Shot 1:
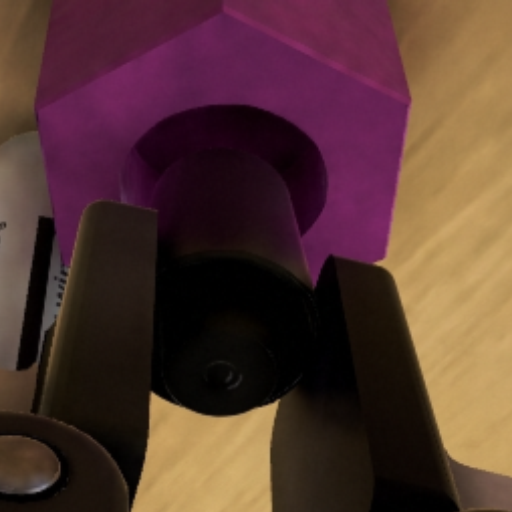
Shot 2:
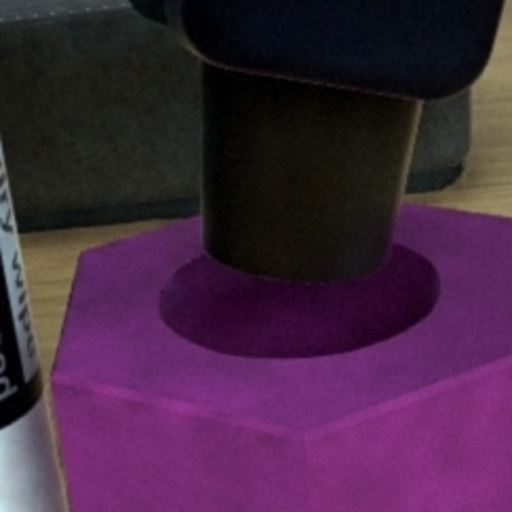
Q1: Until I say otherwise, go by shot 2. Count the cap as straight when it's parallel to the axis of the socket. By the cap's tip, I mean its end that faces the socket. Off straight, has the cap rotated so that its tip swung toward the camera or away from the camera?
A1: Toward the camera
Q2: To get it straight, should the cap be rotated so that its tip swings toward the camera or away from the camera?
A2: Away from the camera
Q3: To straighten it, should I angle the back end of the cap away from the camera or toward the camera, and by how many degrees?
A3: Toward the camera, 6 degrees
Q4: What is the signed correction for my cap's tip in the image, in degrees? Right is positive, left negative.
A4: 9°
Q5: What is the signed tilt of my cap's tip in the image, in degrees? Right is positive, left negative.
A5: -9°
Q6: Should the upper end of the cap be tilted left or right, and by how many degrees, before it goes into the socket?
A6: Left, 9 degrees
